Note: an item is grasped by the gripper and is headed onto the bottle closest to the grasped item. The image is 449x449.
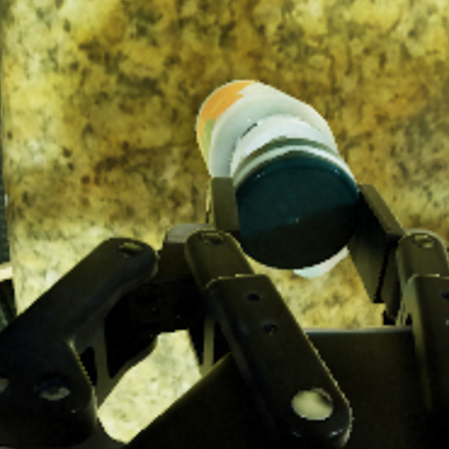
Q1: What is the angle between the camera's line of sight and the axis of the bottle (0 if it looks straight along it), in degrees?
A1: 21
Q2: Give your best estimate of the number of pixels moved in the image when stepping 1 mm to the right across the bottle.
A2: 2.8
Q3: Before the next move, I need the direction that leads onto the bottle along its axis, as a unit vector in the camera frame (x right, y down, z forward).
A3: [-0.08, -0.26, 0.96]
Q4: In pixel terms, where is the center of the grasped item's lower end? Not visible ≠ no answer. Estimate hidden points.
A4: [290, 194]
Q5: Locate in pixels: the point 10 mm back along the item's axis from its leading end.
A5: [294, 212]
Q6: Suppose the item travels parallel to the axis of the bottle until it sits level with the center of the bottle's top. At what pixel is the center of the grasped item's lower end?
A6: [280, 181]
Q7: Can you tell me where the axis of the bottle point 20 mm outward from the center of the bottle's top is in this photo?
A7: [305, 195]
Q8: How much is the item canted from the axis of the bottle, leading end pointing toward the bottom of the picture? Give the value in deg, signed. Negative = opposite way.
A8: -15
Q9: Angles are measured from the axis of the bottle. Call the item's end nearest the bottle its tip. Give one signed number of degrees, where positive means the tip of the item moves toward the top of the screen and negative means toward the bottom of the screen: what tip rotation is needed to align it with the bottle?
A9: -15
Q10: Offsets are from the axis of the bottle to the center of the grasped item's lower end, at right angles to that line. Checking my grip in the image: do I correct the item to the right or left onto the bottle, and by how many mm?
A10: Right, 4 mm
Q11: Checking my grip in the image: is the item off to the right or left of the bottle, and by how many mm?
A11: Left, 4 mm
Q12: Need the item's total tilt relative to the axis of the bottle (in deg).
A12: 16
